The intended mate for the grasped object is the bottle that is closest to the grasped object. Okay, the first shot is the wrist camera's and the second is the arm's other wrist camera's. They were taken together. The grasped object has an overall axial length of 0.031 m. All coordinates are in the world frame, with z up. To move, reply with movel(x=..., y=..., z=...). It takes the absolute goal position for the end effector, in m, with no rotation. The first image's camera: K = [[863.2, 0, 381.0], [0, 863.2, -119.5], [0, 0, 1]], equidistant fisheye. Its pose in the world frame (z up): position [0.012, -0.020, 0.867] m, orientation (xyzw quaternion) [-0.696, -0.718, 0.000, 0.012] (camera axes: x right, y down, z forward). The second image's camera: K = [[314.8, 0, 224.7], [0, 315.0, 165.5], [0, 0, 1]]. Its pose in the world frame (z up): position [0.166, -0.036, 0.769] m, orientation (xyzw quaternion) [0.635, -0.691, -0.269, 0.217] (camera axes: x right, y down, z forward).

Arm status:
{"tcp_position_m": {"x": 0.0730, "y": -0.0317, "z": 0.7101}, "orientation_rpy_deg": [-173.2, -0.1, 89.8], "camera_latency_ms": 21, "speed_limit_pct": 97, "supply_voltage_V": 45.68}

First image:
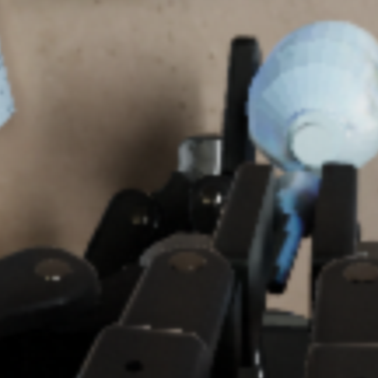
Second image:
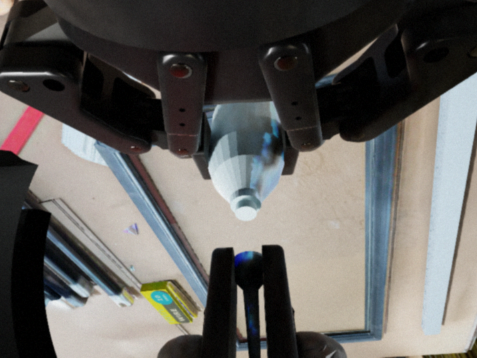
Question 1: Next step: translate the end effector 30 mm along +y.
movel(x=0.0730, y=-0.0017, z=0.7101)
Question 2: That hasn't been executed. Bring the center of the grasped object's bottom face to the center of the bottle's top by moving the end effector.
movel(x=0.0692, y=-0.0306, z=0.6844)
